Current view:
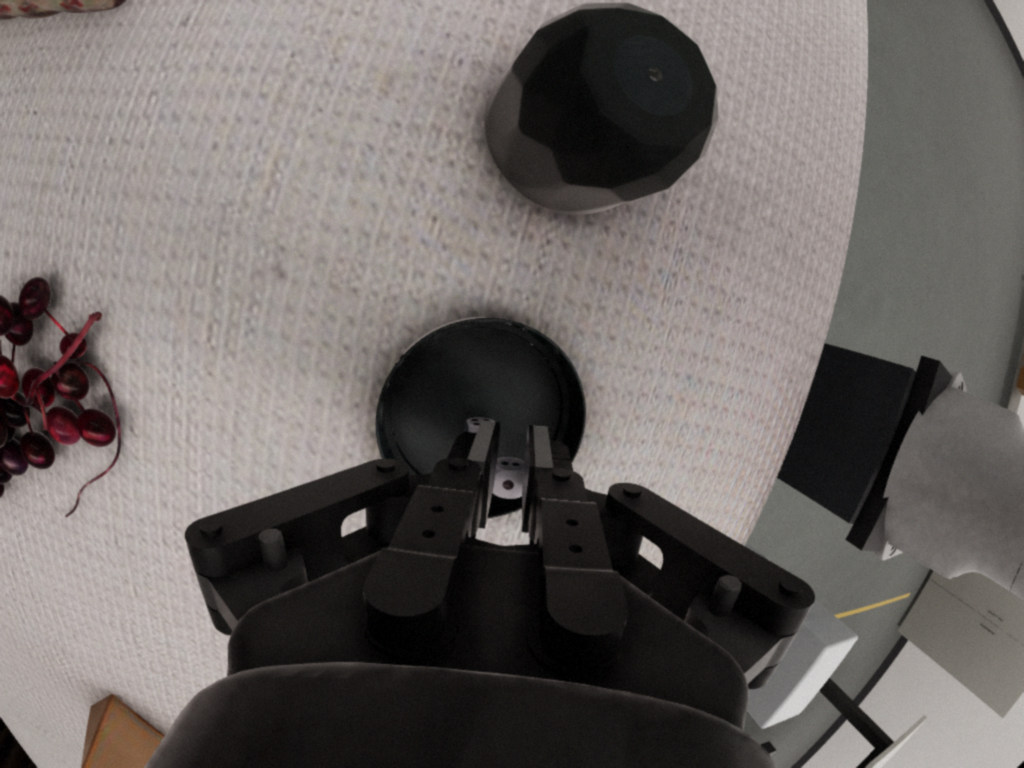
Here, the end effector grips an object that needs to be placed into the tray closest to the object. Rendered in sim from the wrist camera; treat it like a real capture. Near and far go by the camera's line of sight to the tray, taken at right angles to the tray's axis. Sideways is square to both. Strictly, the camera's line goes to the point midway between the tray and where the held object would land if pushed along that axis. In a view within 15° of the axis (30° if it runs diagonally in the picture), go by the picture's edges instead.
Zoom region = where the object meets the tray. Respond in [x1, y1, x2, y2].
[270, 190, 740, 660]
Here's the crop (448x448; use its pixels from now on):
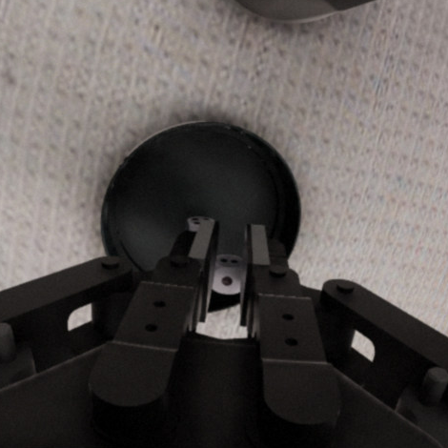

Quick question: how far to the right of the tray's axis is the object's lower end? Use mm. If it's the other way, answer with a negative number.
0

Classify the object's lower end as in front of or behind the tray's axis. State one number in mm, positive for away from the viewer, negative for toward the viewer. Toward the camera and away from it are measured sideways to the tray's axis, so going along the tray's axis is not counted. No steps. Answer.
+18

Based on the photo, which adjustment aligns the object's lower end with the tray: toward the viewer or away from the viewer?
toward

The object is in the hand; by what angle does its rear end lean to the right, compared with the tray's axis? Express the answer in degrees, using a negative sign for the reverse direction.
-15

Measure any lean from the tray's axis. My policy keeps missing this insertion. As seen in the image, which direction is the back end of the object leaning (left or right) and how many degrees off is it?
Left, 15 degrees

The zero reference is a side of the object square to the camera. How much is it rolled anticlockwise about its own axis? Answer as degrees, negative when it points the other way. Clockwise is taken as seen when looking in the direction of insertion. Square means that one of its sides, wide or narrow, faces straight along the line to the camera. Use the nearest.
0

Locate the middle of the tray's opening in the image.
(205, 225)

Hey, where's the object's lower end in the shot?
(228, 267)

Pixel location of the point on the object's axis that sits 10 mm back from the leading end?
(227, 279)

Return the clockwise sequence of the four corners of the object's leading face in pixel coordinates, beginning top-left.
(215, 253), (244, 256), (241, 281), (213, 278)

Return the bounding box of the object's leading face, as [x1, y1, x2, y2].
[213, 253, 244, 281]

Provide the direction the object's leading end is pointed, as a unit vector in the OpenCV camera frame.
[0.04, -0.28, 0.96]

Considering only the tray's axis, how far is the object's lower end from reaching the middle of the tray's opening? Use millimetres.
6 mm

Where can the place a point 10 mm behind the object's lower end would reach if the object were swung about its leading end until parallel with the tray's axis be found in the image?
(234, 278)

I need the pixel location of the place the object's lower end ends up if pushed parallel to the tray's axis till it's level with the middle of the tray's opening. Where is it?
(225, 261)

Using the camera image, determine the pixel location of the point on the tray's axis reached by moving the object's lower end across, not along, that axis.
(207, 231)
